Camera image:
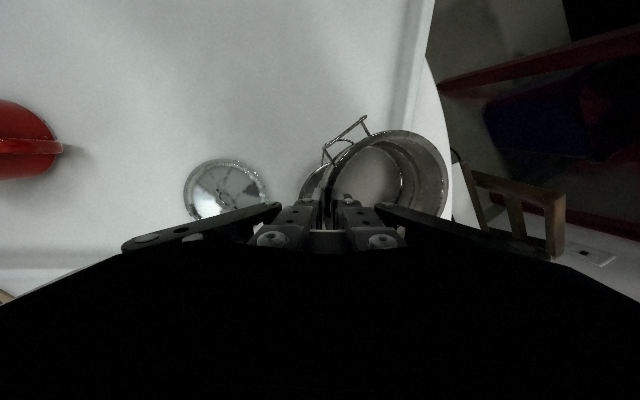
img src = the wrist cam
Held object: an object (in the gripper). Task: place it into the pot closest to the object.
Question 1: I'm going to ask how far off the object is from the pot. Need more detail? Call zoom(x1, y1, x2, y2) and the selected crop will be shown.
zoom(250, 90, 470, 310)
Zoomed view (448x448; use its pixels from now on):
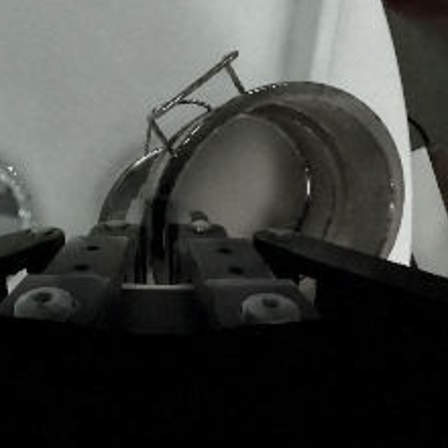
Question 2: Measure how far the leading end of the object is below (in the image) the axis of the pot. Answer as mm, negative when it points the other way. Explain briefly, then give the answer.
Leading end at x=229, y=199, pot at x=194, y=239
Gap along the axis ≈ 9.5 mm
Pushed straight in, it lands at x=222, y=196
Its miss has a component of 43.0 px up in the image
Scale that way ≈ 1.99 px/mm
Offset = 43.0 / 1.99 = 21.6 mm
So: -21.6
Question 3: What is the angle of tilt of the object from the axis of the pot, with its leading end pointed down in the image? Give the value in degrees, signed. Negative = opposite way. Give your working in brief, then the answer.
Leading end at x=229, y=199
30 mm back along its center line: x=260, y=218
If it were straight, that would be at x=254, y=214
The difference has a component of 4.8 px down in the image
At about 2.5 px/mm, that's 4.8 / 2.5 = 1.9 mm
Its back end leans asin(1.9 / 30) = 4° that way, so its leading end points up in the image
So: -4
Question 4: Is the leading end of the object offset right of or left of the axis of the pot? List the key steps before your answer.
Leading end at x=229, y=199, pot at x=194, y=239
Gap along the axis ≈ 9.5 mm
Pushed straight in, it lands at x=222, y=196
Its miss has a component of 26.6 px right
Scale that way ≈ 1.99 px/mm
Offset = 26.6 / 1.99 = 13.4 mm
So: right
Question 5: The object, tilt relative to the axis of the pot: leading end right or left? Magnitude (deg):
5° left
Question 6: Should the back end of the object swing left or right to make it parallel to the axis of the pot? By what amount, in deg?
5° left
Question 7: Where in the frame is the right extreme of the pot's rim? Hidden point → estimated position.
x=281, y=236
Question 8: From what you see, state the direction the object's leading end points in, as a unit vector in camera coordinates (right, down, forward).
[-0.20, -0.30, 0.93]
